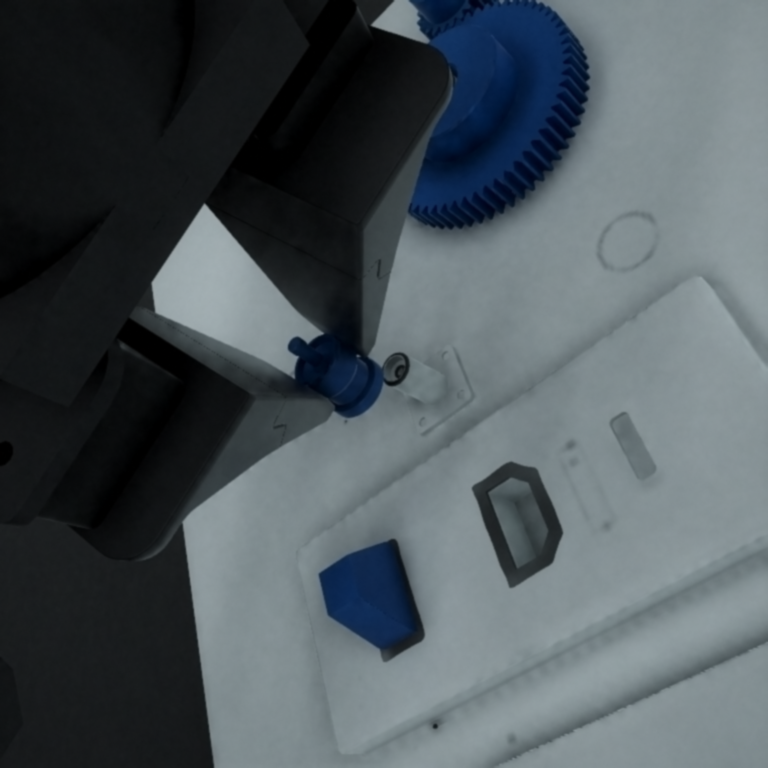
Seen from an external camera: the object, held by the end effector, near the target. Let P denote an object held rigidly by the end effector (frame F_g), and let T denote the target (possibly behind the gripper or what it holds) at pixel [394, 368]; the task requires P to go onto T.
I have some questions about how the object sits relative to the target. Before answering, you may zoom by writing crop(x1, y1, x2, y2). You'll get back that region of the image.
crop(240, 310, 420, 490)
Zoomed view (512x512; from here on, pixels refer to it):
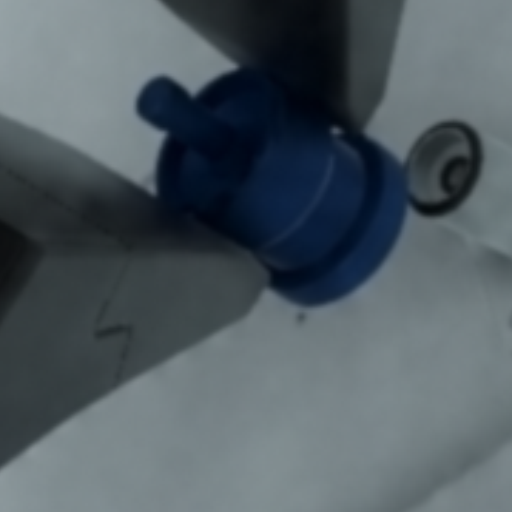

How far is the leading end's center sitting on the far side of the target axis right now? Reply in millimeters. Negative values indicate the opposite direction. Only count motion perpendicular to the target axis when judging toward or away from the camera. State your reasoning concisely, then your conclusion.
Leading end at (342, 228), target at (438, 166)
Gap along the axis ≈ 5.6 mm
Pushed straight on, it lands at (387, 248)
Its miss has a component of 10.6 px to the far side
Scale that way ≈ 8.4 px/mm
Offset = 10.6 / 8.4 = 1.3 mm
So: +1.3

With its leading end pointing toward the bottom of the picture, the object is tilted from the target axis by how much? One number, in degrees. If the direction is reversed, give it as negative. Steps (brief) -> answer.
Leading end at (342, 228)
20 mm back along its center line: (173, 109)
If it were straight, that would be at (164, 147)
The difference has a component of 38.1 px toward the top of the picture
At about 13.22 px/mm, that's 38.1 / 13.22 = 2.9 mm
Its back end leans asin(2.9 / 20) = 8° that way, so its leading end points toward the bottom of the picture
So: +8

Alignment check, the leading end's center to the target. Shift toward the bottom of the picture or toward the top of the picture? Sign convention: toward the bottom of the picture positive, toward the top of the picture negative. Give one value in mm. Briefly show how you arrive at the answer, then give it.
Leading end at (342, 228), target at (438, 166)
Gap along the axis ≈ 5.6 mm
Pushed straight on, it lands at (387, 248)
Its miss has a component of 96.3 px toward the bottom of the picture
Scale that way ≈ 12.07 px/mm
Offset = 96.3 / 12.07 = 8.0 mm
So: -8.0

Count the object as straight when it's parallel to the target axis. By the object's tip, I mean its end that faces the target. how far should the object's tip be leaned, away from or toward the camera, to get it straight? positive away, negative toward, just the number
+4°

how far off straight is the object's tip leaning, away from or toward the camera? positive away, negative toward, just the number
-4°

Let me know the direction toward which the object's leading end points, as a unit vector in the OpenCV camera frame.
[0.62, 0.46, 0.64]

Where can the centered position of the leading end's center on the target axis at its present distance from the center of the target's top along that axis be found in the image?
(394, 144)

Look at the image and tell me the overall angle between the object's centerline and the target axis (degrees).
9
